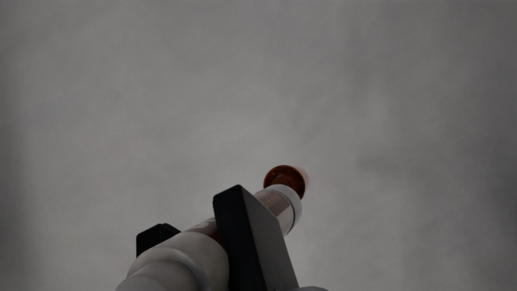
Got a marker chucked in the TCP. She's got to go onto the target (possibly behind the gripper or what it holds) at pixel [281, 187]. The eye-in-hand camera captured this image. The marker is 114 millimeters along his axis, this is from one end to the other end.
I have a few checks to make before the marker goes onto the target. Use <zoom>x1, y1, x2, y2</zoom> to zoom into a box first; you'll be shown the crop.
<zoom>250, 150, 350, 250</zoom>
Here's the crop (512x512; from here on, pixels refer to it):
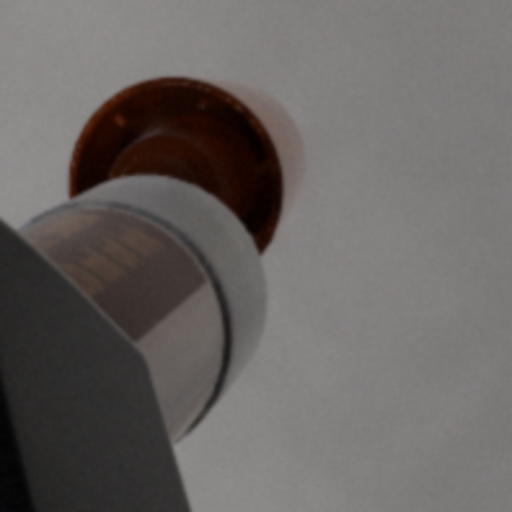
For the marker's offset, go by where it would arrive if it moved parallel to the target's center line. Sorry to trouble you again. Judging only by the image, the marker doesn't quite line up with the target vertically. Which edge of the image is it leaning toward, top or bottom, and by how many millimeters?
Bottom, 6.3 mm
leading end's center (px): (150, 293)
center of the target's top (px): (159, 194)
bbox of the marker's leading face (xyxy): [34, 174, 269, 412]
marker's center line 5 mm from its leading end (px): (135, 304)
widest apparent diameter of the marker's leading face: 242 px
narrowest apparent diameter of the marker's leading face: 229 px
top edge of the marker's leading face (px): (150, 174)
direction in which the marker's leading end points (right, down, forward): [0.26, -0.03, 0.97]
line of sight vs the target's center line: 14°
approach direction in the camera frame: [0.27, -0.01, 0.96]
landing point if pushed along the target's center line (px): (178, 274)
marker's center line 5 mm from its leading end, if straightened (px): (135, 304)
